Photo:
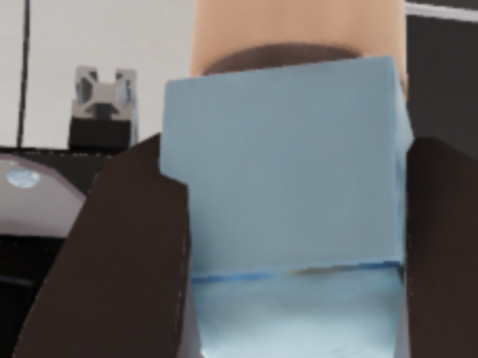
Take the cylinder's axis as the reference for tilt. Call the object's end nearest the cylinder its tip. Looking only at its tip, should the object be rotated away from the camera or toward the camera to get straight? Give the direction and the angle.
Toward the camera, 2°
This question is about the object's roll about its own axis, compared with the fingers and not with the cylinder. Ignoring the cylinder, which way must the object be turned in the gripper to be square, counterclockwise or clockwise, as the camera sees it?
It must be turned clockwise in the gripper.
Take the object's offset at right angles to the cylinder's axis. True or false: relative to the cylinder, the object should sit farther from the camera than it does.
False
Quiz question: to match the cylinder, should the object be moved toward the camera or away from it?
Toward it
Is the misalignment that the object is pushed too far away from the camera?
Yes
